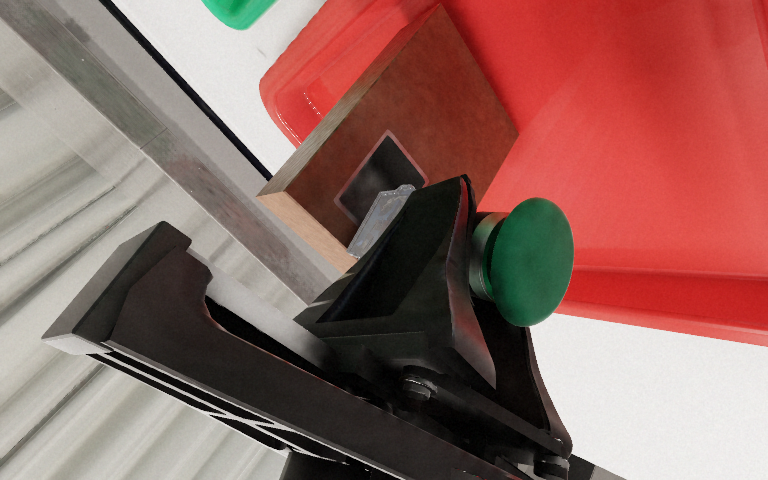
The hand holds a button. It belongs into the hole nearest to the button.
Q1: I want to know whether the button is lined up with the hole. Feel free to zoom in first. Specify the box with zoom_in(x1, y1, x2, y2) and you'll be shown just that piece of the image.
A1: zoom_in(280, 70, 660, 450)
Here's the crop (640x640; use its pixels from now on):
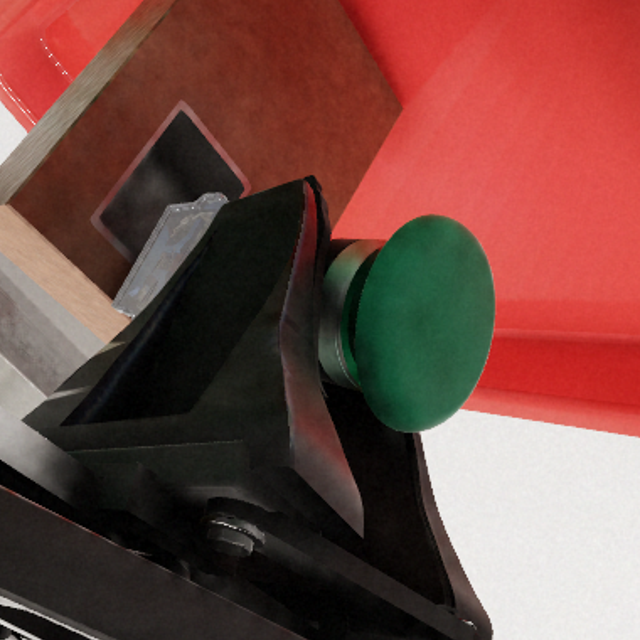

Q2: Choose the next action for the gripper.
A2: Swing the button's tail end 4.4 degrees toward the top of the picture, pivoting on its leading end. Twist it 7.6 degrees clockwise, as seen from its tail end. Shift the button 21.1 mm toward the top of the picture and 2.9 mm further from the camera. Then guide it straight in.

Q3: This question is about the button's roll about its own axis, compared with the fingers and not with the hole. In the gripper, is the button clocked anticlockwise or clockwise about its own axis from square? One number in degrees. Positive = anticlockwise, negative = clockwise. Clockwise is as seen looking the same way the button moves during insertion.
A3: 6.1

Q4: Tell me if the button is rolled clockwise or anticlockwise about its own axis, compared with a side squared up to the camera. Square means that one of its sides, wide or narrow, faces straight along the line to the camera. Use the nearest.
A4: clockwise
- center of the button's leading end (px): (176, 283)
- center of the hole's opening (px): (177, 201)
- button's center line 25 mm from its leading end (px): (243, 294)
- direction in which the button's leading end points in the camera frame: [-0.60, -0.10, 0.79]
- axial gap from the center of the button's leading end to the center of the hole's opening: 1.6 mm
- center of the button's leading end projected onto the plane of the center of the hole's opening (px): (173, 283)
